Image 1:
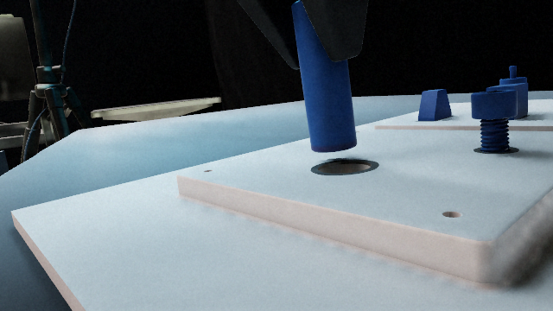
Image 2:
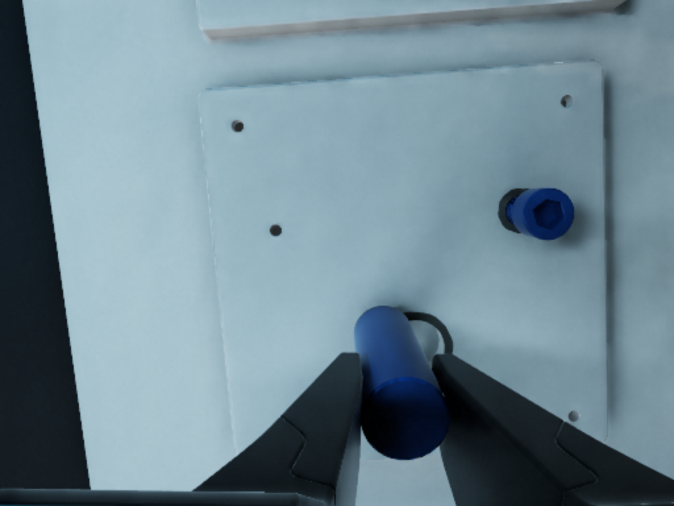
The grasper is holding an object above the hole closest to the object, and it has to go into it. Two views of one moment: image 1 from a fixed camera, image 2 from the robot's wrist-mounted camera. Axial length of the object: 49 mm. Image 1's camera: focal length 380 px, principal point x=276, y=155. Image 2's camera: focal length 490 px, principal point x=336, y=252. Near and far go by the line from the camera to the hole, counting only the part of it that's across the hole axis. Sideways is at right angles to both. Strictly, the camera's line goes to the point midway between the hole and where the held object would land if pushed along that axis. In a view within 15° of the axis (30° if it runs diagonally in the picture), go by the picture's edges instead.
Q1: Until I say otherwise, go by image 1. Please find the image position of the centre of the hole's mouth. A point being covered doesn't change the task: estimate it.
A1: x=344, y=166
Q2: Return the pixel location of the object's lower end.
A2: x=334, y=147
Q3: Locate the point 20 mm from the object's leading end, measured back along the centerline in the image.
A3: x=326, y=90
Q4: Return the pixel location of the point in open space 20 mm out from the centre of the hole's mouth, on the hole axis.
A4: x=339, y=104
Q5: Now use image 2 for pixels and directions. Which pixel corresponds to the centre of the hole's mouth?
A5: x=415, y=349
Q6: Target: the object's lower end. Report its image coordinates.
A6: x=382, y=333
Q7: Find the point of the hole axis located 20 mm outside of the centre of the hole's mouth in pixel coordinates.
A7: x=428, y=374
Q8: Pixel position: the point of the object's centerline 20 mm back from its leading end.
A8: x=389, y=359
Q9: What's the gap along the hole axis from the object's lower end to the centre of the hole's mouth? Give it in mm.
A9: 5 mm
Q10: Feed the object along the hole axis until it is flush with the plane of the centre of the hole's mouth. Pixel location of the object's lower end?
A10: x=380, y=328
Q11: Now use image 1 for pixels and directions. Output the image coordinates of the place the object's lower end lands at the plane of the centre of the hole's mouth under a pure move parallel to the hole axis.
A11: x=335, y=160
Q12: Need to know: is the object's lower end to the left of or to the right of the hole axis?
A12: left
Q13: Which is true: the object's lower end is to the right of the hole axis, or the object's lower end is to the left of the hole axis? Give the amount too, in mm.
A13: 3 mm left
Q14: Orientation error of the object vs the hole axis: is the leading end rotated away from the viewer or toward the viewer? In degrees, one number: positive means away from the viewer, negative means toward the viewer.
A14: +1
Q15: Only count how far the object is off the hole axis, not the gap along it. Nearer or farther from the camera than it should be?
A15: farther
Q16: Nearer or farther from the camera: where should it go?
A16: nearer
